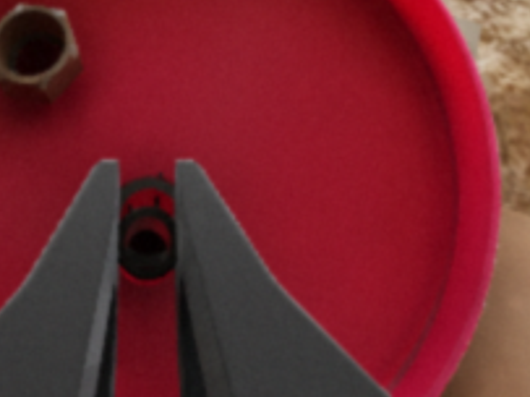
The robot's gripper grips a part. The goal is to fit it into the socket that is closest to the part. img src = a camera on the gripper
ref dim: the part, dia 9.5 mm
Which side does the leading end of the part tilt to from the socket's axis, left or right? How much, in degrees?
1° left
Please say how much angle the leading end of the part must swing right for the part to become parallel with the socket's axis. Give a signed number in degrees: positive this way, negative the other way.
1
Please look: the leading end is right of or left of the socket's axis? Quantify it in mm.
0.5 mm left
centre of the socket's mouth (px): (149,221)
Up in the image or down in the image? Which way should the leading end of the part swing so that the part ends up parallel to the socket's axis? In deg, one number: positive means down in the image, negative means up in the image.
1
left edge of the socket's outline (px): (118,221)
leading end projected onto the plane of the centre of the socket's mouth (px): (147,253)
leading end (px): (146,251)
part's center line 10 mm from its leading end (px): (147,245)
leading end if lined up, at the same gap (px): (149,218)
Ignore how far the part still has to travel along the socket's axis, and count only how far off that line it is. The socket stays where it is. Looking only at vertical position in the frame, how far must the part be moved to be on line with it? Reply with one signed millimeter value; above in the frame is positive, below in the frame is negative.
+4.9 mm
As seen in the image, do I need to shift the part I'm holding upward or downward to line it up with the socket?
upward
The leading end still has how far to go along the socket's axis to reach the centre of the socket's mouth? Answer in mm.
Hard to tell from nearly end-on: roughly 0 to 5 mm. A side view would settle it.
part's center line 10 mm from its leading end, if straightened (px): (145,244)
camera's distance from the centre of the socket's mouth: 12.9 cm
